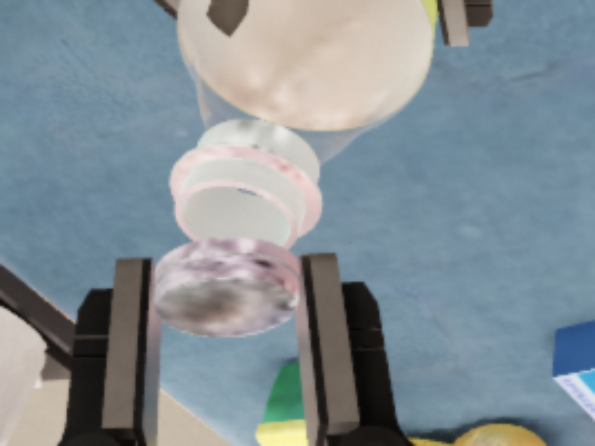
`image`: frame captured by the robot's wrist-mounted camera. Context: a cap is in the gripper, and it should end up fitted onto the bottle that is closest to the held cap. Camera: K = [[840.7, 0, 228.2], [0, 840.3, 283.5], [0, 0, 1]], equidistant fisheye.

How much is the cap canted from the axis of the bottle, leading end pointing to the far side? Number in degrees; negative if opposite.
-3
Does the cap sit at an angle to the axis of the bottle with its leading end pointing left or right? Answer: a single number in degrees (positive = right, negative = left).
-15
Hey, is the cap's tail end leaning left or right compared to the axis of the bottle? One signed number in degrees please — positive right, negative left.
+15
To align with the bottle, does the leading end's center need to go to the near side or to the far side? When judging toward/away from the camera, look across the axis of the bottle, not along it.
near side
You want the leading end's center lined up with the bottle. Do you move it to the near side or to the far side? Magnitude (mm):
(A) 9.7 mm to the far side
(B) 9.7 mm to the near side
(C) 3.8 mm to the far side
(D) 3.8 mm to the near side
D
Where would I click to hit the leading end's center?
(227, 272)
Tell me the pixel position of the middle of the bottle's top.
(235, 223)
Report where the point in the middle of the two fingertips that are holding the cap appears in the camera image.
(228, 310)
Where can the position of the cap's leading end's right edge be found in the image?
(299, 275)
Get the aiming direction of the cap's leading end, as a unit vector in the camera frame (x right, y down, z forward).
[-0.03, -0.89, 0.45]
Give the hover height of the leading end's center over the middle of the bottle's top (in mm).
9.0
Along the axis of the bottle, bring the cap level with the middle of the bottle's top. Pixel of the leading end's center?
(237, 235)
